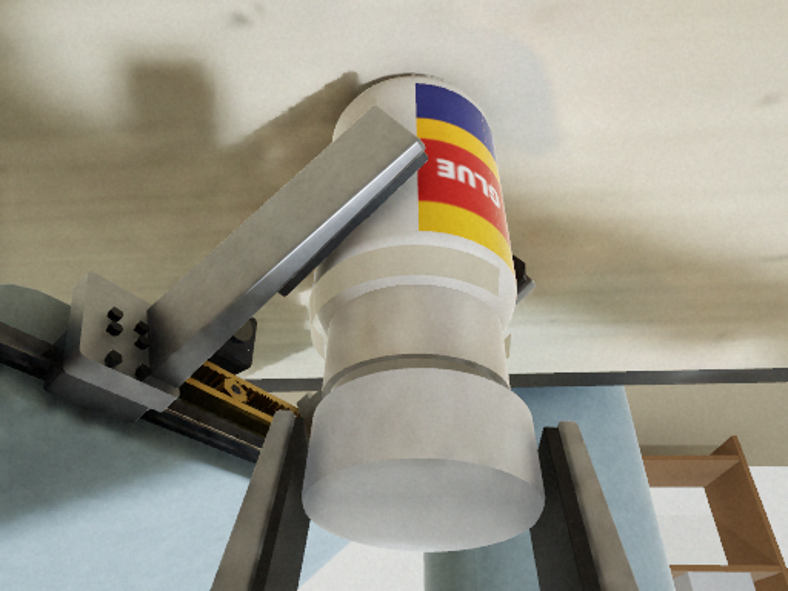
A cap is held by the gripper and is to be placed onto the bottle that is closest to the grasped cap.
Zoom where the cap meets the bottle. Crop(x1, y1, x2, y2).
crop(260, 220, 620, 580)
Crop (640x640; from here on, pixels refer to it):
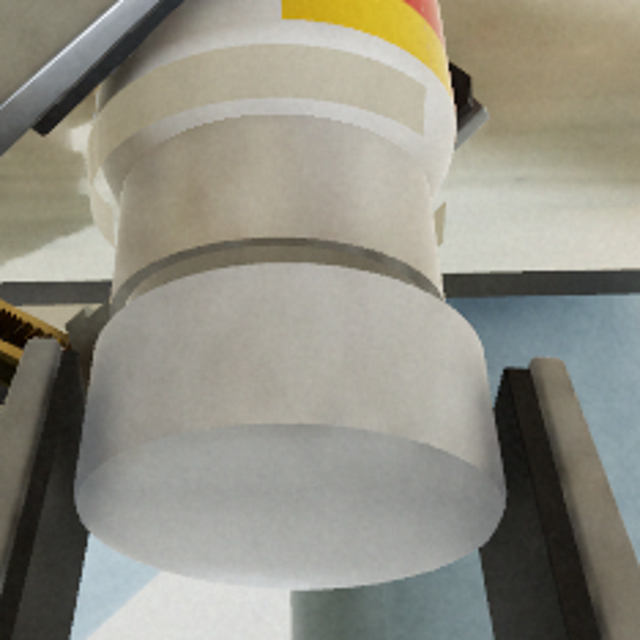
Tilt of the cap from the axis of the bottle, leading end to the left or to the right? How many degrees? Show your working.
Leading end at (287,374)
10 mm back along its center line: (287,445)
If it were straight, that would be at (287,448)
The difference has a component of 0.4 px to the left
At about 7.77 px/mm, that's 0.4 / 7.77 = 0.1 mm
Its back end leans asin(0.1 / 10) = 1° that way, so its leading end points to the right
=> right, 1 degree
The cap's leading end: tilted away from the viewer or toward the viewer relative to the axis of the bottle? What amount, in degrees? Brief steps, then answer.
If it were straight, the cap would be seen about 67° from end-on
It's seen about 61° from end-on
Its back end leans 67 - 61 = 6° toward the viewer, so its leading end points away from the viewer
=> away, 6 degrees
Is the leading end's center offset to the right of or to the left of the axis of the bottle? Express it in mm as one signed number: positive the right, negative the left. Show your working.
Leading end at (287,374), bottle at (276,324)
Gap along the axis ≈ 7.0 mm
Pushed straight on, it lands at (286,327)
Its miss has a component of 10.3 px to the right
Scale that way ≈ 7.17 px/mm
Offset = 10.3 / 7.17 = 1.4 mm
=> 1.4
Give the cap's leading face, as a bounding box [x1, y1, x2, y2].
[93, 263, 484, 457]
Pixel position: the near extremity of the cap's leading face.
(287,262)
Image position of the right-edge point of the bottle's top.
(446,324)
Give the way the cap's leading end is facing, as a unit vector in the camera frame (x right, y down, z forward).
[0.03, -0.73, 0.68]
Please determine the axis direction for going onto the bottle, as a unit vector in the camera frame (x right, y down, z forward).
[0.02, -0.80, 0.60]
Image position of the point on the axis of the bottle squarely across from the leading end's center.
(276,372)
